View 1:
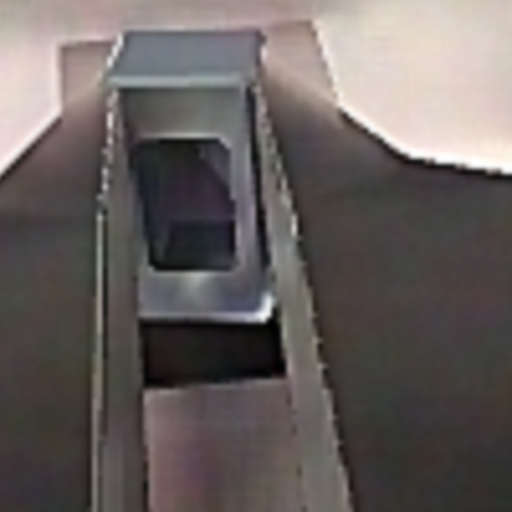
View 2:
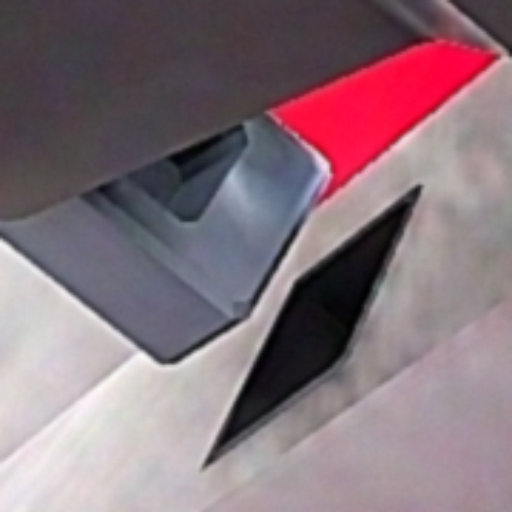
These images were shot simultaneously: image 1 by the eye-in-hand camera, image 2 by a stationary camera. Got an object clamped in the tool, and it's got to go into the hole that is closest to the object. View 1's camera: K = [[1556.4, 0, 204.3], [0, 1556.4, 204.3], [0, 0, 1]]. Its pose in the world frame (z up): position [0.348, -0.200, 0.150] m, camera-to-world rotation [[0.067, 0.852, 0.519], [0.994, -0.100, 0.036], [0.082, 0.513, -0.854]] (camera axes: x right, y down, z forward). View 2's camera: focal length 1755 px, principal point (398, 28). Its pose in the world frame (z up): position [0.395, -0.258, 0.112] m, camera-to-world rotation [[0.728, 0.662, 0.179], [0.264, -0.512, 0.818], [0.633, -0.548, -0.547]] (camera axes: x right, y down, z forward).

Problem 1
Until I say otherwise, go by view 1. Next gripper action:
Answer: Turn the object 13° counterclockwise, as seen from its back end. Then push it straight in.
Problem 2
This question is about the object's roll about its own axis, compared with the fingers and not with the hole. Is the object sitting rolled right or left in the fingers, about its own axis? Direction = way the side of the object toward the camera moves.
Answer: Left
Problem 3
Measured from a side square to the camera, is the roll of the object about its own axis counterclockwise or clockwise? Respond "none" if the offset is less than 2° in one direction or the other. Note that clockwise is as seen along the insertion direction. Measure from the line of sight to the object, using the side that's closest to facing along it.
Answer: Clockwise
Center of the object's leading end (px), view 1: (207, 294)
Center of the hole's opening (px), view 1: (208, 338)
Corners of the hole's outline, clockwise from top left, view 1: (123, 310), (282, 293), (299, 368), (128, 386)
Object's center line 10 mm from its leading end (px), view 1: (195, 176)
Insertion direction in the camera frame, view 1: [0.07, 0.85, 0.52]
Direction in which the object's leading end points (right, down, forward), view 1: [0.09, 0.86, 0.51]
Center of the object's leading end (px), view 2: (257, 268)
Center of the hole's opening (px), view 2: (317, 319)
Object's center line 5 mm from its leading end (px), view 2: (178, 203)
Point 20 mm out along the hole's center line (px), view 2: (1, 48)
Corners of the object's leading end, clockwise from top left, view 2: (264, 219), (342, 165), (248, 324), (170, 373)
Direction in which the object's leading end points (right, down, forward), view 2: [0.74, 0.64, 0.19]
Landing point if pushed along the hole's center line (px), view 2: (316, 318)
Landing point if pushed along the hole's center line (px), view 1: (211, 336)
